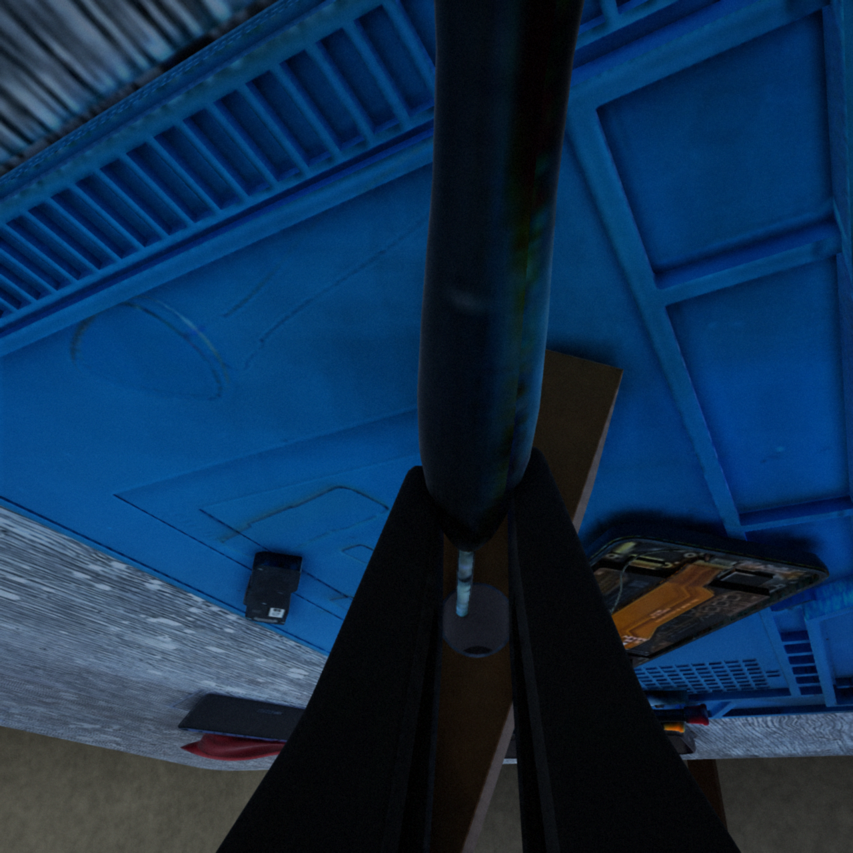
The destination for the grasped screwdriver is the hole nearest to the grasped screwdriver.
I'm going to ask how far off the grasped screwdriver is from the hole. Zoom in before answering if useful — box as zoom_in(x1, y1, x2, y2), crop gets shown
zoom_in(360, 490, 550, 680)
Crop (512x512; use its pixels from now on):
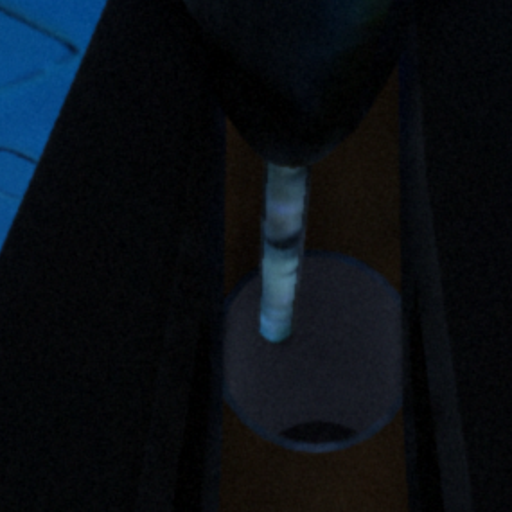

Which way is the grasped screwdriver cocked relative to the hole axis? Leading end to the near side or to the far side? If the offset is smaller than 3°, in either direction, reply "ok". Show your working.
If it were straight, the grasped screwdriver would be seen about 19° from end-on
It's seen about 17° from end-on
Its tail end leans 19 - 17 = 2° to the near side, so its leading end points to the far side
Final answer: ok

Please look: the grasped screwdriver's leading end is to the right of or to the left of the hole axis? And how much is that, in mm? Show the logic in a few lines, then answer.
Leading end at x=275, y=336, hole at x=314, y=347
Gap along the axis ≈ 0.9 mm
Pushed straight in, it lands at x=275, y=341
Its miss has a component of 38.1 px left
Scale that way ≈ 15.6 px/mm
Offset = 38.1 / 15.6 = 2.4 mm
Final answer: Left, 2.4 mm

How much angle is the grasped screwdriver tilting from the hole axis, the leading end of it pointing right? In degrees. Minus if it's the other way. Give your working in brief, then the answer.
Leading end at x=275, y=336
30 mm back along its center line: x=289, y=153
If it were straight, that would be at x=255, y=137
The difference has a component of 32.3 px right
At about 19.96 px/mm, that's 32.3 / 19.96 = 1.6 mm
Its tail end leans asin(1.6 / 30) = 3° that way, so its leading end points left
Final answer: -3

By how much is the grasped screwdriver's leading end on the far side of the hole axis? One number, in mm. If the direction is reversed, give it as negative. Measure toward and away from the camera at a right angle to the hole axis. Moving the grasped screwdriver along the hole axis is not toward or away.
0.5
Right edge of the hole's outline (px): x=409, y=342
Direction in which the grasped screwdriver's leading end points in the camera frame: [0.02, 0.54, 0.84]
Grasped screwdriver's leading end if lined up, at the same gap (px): x=313, y=343
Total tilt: 4°
